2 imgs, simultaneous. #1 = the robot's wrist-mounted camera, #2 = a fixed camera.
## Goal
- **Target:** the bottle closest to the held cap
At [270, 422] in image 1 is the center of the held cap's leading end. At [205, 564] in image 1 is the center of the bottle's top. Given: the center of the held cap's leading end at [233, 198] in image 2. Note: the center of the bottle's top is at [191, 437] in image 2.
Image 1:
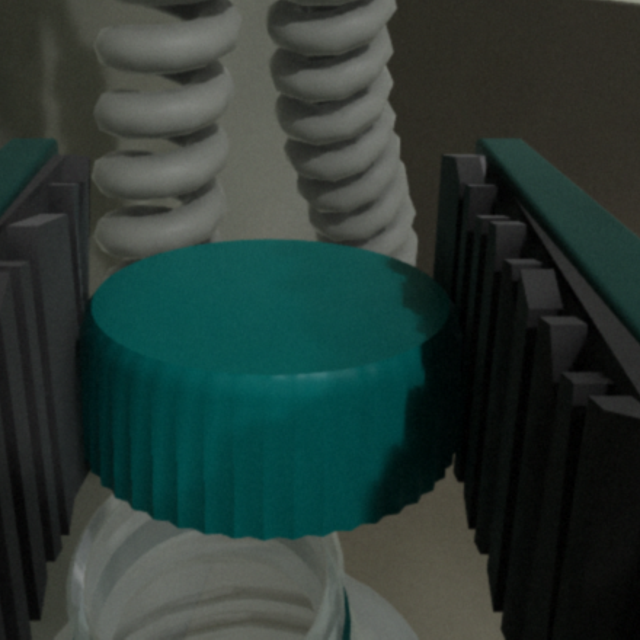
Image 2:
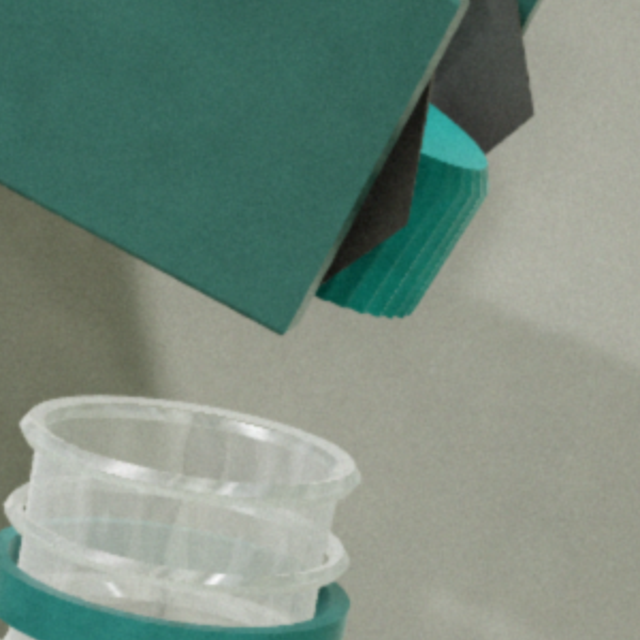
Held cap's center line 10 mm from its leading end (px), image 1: [270, 316]
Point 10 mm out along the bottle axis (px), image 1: [198, 508]
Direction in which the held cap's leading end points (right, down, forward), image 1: [-0.01, 0.96, 0.29]
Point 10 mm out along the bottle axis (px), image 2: [212, 317]
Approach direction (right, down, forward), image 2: [-0.14, 0.95, 0.27]
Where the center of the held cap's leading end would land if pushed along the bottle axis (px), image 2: [189, 457]
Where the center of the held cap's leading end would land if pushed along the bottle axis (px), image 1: [274, 547]
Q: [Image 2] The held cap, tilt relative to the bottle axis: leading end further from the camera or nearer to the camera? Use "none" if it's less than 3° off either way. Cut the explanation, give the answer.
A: Further
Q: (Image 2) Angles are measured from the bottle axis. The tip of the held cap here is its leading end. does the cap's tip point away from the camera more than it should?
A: yes
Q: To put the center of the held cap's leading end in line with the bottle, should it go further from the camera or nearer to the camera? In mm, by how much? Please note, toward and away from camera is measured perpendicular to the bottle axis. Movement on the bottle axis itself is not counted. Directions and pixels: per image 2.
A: Further, 7.1 mm
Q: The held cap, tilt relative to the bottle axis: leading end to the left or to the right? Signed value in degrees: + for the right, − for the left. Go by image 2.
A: -22
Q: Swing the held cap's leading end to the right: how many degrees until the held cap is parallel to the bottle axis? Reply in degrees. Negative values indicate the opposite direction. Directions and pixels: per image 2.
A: +22
